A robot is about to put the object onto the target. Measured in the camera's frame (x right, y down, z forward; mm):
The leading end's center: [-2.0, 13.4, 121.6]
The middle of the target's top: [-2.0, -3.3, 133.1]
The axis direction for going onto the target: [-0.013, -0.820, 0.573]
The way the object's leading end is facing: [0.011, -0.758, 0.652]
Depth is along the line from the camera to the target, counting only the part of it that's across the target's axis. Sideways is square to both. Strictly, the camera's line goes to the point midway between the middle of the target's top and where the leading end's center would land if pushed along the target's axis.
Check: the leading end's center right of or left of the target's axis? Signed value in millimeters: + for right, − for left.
0
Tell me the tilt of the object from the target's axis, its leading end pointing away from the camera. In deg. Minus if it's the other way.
6
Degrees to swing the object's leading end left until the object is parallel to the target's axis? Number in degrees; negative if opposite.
1
